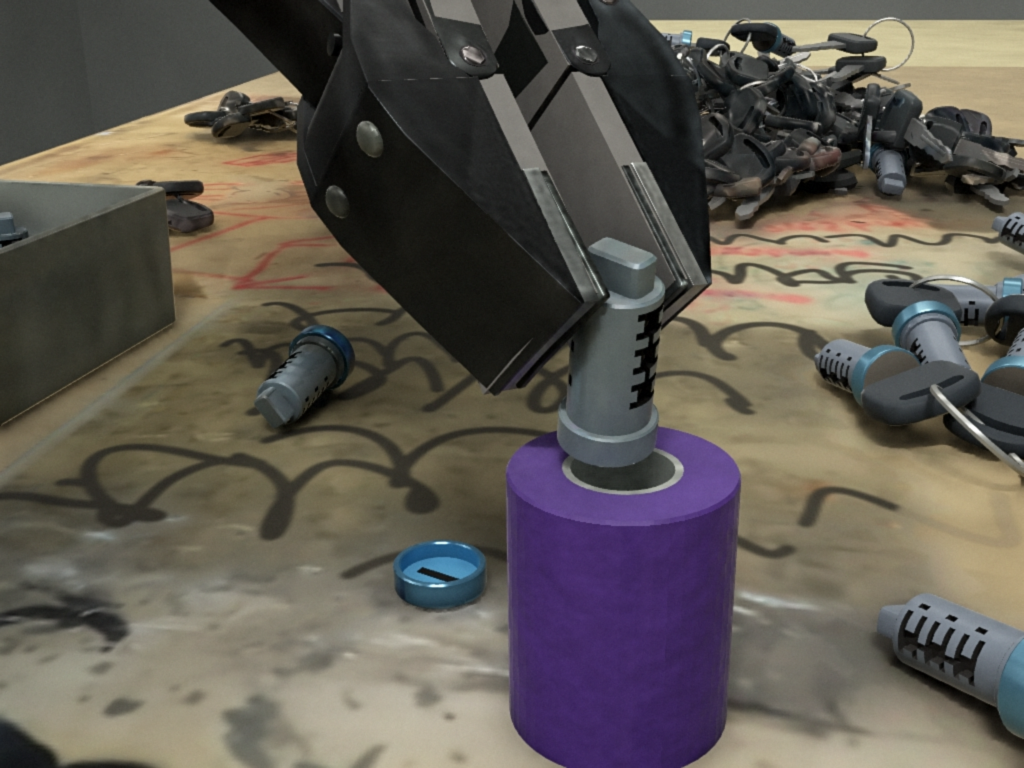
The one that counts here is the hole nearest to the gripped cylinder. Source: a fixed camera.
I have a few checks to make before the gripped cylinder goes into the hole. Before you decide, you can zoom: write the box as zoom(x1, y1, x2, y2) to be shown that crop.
zoom(390, 140, 780, 530)
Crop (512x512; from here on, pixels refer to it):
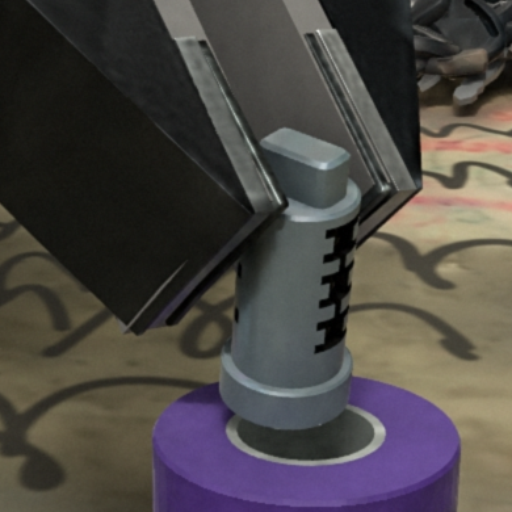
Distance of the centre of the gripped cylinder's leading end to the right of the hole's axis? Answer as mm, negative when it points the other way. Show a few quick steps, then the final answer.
Leading end at (283, 392), hole at (305, 430)
Gap along the axis ≈ 4.0 mm
Pushed straight in, it lands at (283, 424)
Its miss has a component of 22.1 px to the left
Scale that way ≈ 8.91 px/mm
Offset = 22.1 / 8.91 = 2.5 mm
Answer: -2.5
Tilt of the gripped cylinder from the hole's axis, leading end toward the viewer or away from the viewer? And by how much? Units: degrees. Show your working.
If it were straight, the gripped cylinder would be seen about 66° from end-on
It's seen about 54° from end-on
Its rear end leans 66 - 54 = 12° toward the viewer, so its leading end points away from the viewer
Answer: 12 deg away
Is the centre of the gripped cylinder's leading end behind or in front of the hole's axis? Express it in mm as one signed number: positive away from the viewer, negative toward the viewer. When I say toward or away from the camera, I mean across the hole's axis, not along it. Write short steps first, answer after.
Leading end at (283, 392), hole at (305, 430)
Gap along the axis ≈ 4.0 mm
Pushed straight in, it lands at (283, 424)
Its miss has a component of 5.0 px away from the viewer
Scale that way ≈ 3.75 px/mm
Offset = 5.0 / 3.75 = 1.3 mm
Answer: 1.3
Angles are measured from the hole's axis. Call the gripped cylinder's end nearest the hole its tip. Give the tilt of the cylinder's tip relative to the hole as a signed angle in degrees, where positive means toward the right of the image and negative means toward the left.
-3°
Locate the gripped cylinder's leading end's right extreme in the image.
(349, 396)
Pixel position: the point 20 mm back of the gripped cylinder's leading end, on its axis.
(297, 238)
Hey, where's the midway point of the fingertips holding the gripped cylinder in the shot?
(262, 249)
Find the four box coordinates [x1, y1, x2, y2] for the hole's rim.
[236, 402, 374, 460]
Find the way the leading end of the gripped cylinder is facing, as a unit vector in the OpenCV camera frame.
[-0.03, 0.83, 0.55]
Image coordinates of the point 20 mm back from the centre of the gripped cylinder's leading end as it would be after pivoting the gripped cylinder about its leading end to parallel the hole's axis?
(286, 222)
